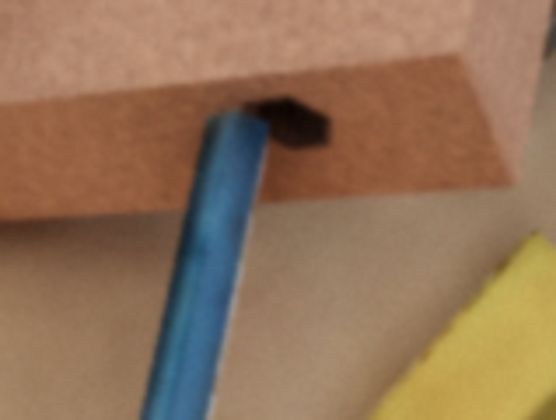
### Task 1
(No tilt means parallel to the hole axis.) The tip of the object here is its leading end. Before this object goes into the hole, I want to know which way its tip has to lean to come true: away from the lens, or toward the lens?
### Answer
Away from the lens
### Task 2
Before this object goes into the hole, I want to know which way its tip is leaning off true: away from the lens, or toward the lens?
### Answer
Toward the lens
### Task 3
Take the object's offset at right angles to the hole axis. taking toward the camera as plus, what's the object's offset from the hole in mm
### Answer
-2 mm
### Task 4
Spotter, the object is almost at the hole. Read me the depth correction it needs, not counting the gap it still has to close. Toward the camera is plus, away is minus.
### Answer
+2 mm
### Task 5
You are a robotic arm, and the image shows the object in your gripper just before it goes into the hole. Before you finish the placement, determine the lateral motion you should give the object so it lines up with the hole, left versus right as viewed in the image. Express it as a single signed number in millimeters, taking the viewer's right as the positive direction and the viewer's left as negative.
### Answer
+5 mm
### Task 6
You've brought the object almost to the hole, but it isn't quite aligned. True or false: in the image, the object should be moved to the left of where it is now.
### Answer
False
